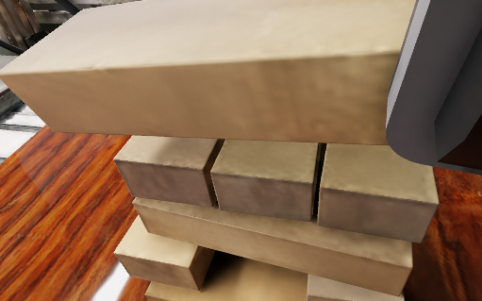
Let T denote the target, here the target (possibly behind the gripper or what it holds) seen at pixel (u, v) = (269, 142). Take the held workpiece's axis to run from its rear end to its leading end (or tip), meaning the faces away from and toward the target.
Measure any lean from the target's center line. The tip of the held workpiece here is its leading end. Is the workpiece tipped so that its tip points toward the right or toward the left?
Its tip points toward the right.
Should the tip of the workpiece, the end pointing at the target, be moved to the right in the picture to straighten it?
No
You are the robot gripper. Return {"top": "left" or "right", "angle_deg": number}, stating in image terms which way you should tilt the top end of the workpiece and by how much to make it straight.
{"top": "right", "angle_deg": 11}
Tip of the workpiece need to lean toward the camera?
Yes
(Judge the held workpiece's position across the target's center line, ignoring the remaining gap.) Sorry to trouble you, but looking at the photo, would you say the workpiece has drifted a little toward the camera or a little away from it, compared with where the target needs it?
toward
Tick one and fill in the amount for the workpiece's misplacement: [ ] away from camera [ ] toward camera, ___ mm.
Toward camera, 9.2 mm
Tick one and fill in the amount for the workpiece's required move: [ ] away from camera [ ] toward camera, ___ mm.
Away from camera, 9.2 mm
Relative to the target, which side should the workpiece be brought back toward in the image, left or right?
Right
